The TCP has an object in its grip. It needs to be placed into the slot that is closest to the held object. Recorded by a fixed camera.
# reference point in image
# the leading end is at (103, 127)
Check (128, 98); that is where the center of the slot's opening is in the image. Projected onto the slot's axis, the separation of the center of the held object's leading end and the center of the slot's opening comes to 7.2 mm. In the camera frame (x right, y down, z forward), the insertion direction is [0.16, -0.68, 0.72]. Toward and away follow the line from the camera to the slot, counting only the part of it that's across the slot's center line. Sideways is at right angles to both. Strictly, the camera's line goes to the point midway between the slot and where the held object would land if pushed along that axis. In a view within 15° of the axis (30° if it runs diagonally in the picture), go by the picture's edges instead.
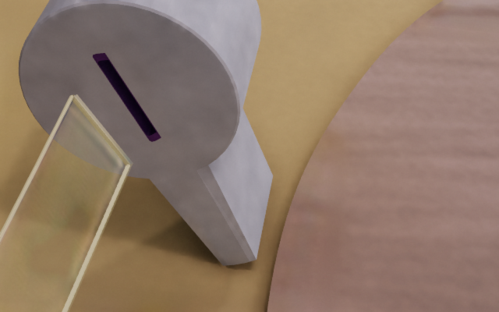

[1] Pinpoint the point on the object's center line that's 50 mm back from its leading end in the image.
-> (43, 253)

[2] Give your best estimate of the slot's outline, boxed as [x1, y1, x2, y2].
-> [97, 58, 157, 136]

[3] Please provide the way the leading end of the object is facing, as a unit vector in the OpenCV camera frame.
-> [0.19, -0.67, 0.72]

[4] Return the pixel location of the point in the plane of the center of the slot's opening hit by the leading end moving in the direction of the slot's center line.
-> (109, 112)

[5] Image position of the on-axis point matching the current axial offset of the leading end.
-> (121, 114)

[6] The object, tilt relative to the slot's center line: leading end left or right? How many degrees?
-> Right, 1 degree

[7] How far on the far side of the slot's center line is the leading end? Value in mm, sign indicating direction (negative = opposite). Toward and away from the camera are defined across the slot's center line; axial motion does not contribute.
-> 8.2

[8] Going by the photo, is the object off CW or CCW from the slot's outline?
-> It's off 7° CCW.

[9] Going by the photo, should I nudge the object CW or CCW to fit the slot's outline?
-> Nudge it 7° CW.
